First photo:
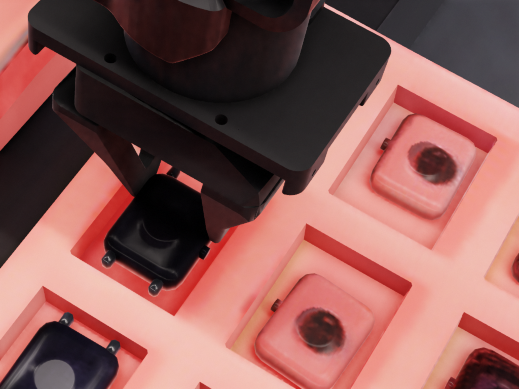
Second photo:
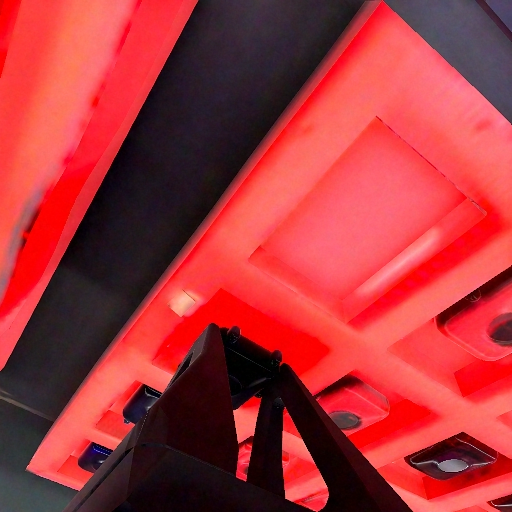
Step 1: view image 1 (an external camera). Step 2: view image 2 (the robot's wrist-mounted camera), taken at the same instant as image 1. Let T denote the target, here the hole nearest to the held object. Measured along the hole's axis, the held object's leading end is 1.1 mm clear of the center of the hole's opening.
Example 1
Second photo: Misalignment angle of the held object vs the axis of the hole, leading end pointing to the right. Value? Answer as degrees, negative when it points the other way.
-1

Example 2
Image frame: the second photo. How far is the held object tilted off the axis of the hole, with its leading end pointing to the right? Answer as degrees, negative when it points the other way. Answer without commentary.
-1

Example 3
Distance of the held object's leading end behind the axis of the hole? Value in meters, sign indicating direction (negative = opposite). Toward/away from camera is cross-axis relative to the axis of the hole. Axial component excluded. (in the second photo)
0.0052

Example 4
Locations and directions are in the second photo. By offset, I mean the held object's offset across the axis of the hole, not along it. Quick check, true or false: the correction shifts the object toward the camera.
True
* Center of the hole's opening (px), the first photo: (165,224)
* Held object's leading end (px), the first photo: (164,235)
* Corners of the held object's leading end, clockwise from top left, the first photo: (156,175), (229,217), (172,298), (96,253)
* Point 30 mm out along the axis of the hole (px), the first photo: (166,188)
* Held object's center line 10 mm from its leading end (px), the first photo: (164,223)
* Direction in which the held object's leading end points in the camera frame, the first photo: [-0.09, 0.48, 0.88]
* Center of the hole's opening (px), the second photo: (229,355)
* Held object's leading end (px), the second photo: (227,364)
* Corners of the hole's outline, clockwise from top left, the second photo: (221,285), (317,345), (234,407), (150,363)
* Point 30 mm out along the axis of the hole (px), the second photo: (216,419)
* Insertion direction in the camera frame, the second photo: [0.10, -0.56, 0.82]
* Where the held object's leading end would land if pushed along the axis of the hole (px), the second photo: (227,362)
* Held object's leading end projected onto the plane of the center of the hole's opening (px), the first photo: (164,236)

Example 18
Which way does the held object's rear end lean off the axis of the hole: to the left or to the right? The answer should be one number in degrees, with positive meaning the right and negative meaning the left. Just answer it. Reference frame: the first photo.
1

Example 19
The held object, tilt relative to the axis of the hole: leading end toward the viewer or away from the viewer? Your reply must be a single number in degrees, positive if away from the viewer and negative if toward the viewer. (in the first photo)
-1
